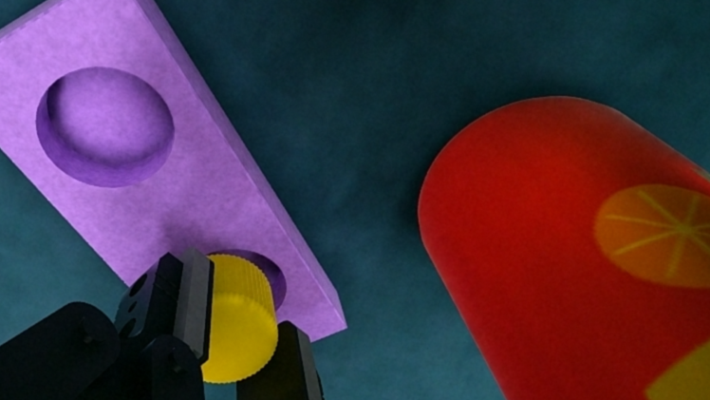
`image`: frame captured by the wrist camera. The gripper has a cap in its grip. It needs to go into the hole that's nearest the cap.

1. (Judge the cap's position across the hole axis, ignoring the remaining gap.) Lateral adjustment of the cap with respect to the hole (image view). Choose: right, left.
Right
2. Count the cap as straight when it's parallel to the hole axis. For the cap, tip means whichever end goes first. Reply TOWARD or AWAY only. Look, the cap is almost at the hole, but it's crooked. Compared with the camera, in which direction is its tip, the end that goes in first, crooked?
AWAY
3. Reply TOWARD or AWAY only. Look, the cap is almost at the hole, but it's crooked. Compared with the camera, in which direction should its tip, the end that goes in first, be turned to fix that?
TOWARD
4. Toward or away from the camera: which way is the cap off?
Toward the camera
